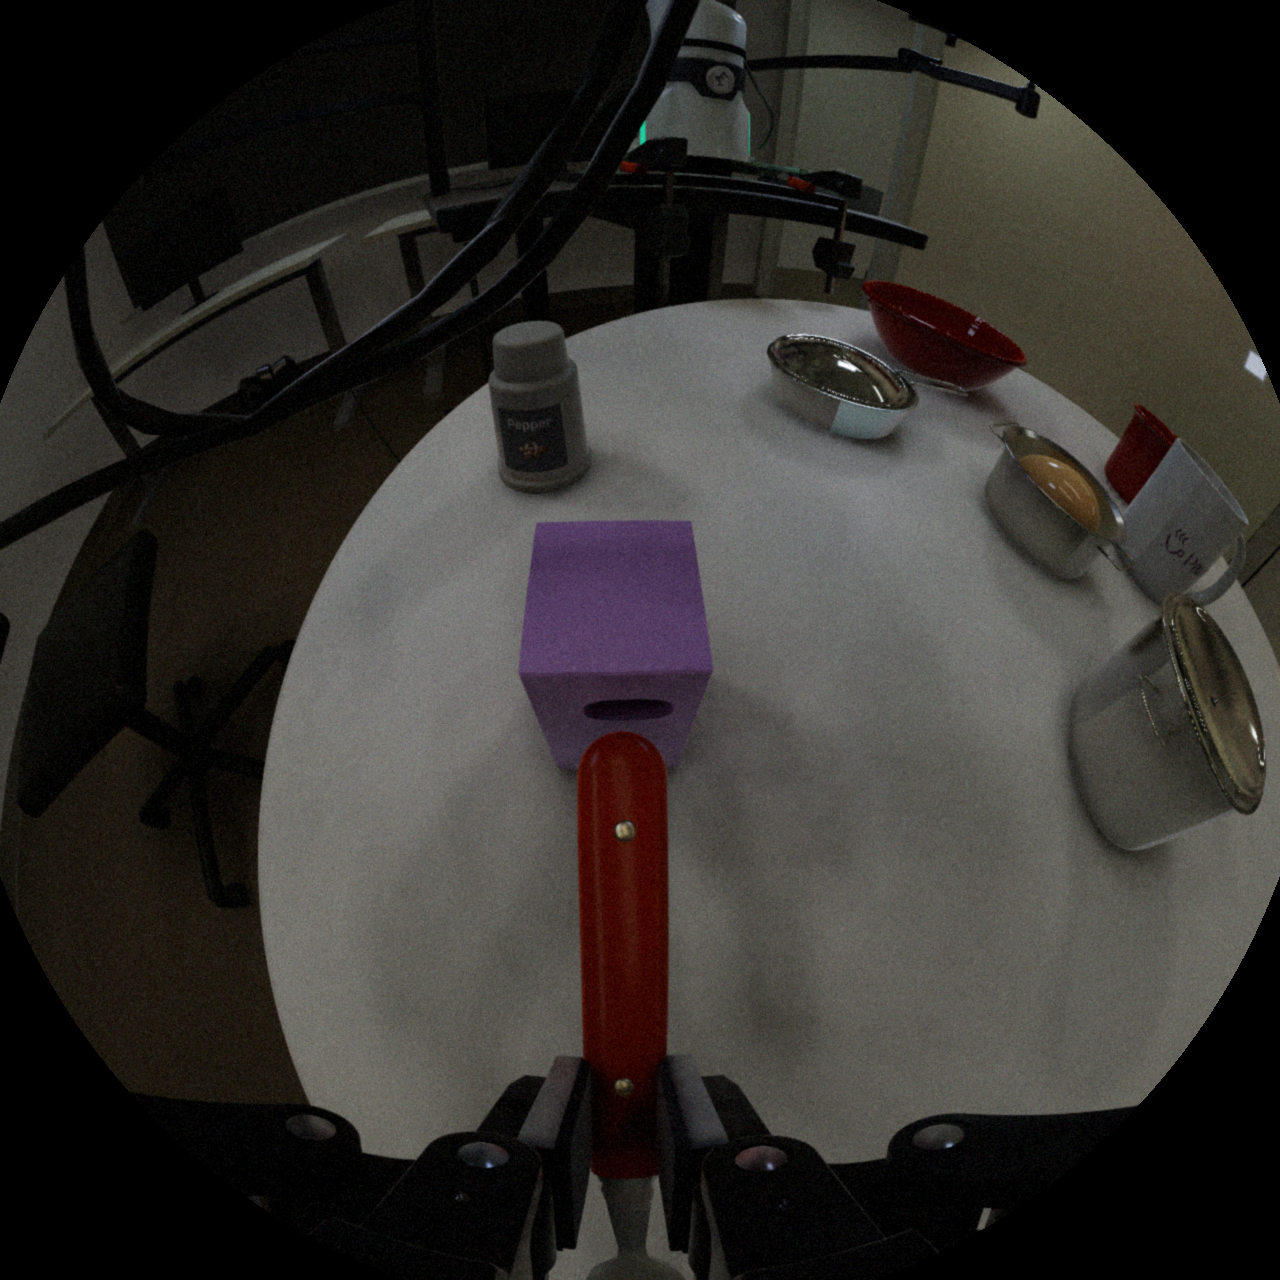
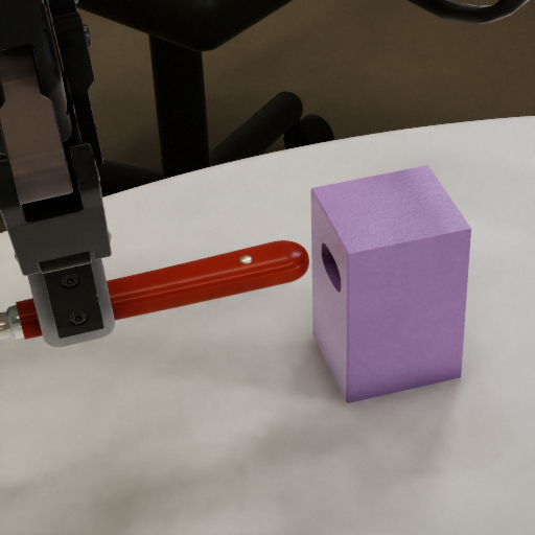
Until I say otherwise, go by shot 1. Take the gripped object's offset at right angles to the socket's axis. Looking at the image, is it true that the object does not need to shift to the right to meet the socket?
No
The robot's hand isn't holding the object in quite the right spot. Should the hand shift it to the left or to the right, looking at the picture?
It should shift it to the right.
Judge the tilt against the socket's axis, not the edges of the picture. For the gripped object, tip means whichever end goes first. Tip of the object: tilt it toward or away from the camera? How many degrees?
Away, 4°
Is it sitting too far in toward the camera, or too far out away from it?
Too far in toward the camera
